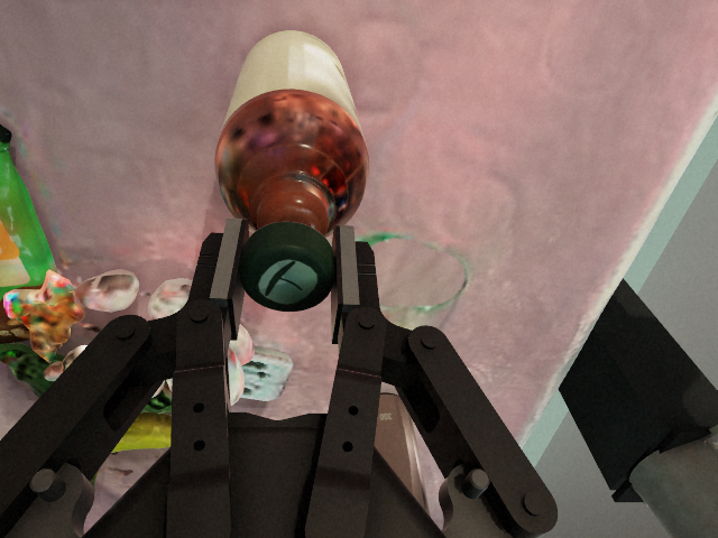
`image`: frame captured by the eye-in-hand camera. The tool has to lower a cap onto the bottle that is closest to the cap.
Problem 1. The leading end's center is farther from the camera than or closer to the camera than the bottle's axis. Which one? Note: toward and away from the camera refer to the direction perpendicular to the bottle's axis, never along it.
farther
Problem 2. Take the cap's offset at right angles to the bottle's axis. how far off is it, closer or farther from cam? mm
farther, 5.1 mm
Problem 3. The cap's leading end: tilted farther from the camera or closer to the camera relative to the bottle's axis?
closer
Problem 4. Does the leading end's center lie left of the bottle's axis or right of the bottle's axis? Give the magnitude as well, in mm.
left, 0.5 mm
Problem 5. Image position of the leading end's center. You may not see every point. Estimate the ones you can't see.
(290, 254)
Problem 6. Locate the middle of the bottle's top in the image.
(292, 231)
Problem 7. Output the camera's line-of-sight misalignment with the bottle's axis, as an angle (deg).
33 deg
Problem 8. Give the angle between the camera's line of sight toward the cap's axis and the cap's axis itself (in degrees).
38 deg
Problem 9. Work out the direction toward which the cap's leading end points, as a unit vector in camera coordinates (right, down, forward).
[-0.07, -0.63, 0.77]
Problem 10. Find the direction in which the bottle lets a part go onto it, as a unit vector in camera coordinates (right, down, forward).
[-0.09, -0.60, 0.79]
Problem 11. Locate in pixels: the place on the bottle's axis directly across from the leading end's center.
(292, 242)
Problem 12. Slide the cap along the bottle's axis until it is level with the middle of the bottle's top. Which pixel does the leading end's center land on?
(290, 243)
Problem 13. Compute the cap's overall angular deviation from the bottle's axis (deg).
2 deg
